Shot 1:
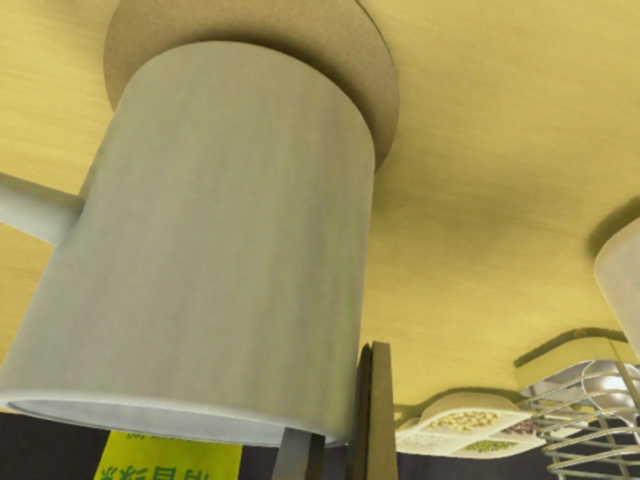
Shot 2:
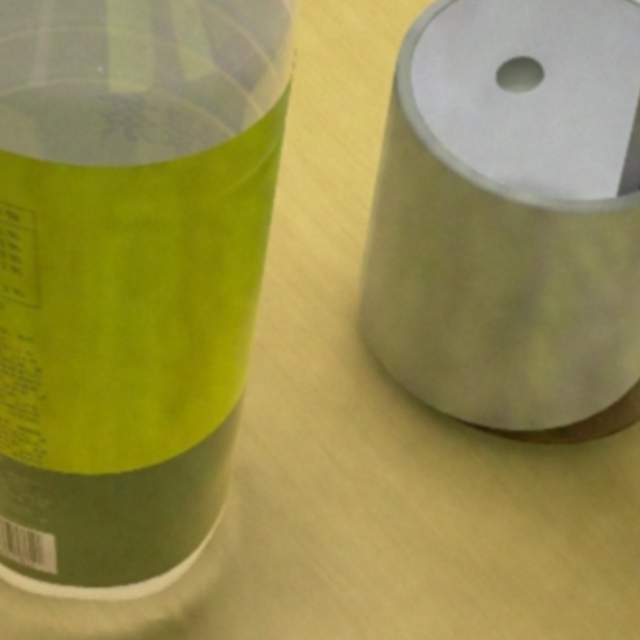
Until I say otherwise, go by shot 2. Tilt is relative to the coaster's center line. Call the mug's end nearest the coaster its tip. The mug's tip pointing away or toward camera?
away

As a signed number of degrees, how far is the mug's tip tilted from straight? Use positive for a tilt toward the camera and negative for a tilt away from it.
-6.8°

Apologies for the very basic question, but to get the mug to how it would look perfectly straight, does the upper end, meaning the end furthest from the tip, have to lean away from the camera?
Yes

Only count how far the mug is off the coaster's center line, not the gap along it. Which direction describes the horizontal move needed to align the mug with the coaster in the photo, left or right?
Right

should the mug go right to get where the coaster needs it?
yes

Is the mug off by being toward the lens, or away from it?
Toward the lens, 9.7 mm.

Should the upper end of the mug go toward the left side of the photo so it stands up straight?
No

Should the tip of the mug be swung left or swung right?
It should be swung left.

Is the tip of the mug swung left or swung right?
It's swung right.
